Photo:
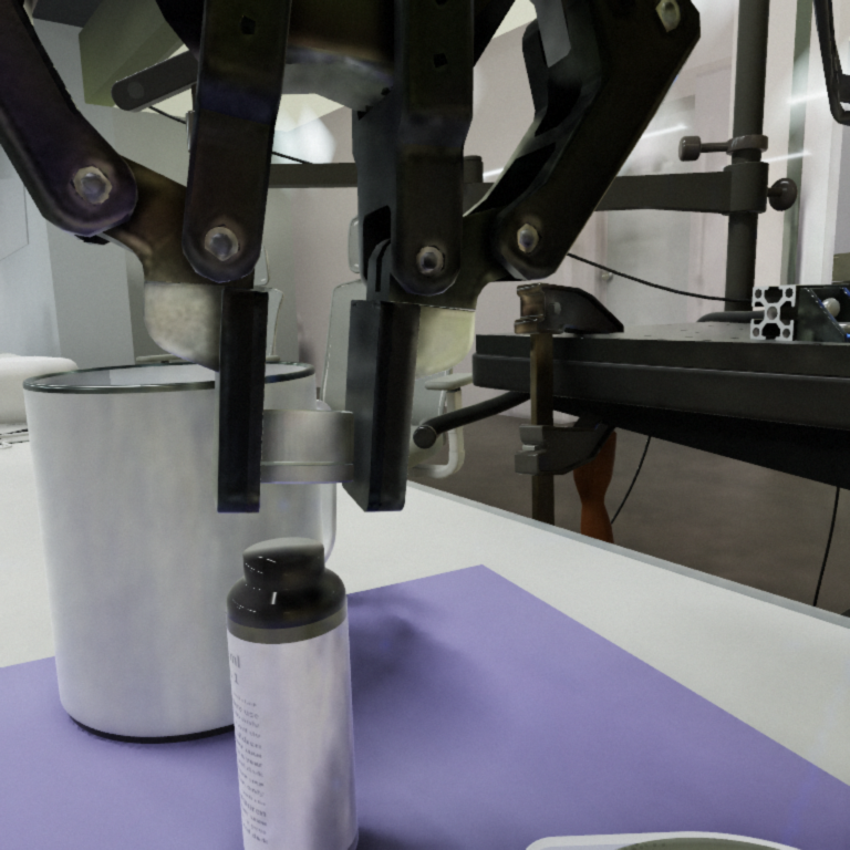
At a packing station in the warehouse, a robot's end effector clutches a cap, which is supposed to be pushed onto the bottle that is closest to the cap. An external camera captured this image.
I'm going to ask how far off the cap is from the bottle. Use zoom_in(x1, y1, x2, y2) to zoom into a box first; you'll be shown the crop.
zoom_in(210, 350, 470, 610)
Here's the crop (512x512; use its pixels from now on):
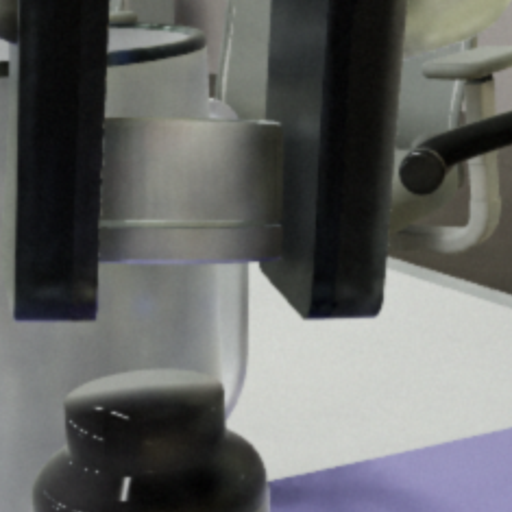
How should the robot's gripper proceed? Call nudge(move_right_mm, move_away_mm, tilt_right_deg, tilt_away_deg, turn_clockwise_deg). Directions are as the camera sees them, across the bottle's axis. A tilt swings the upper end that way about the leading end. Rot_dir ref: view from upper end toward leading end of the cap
nudge(-4.1, 2.2, -4, -10, 0)
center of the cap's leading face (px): (178, 257)
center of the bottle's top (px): (145, 394)
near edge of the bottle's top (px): (145, 422)
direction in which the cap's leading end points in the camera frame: [-0.01, 1.00, -0.02]
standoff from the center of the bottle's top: 14.5 mm
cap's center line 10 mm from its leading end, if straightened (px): (173, 158)
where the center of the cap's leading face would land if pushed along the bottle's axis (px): (186, 397)
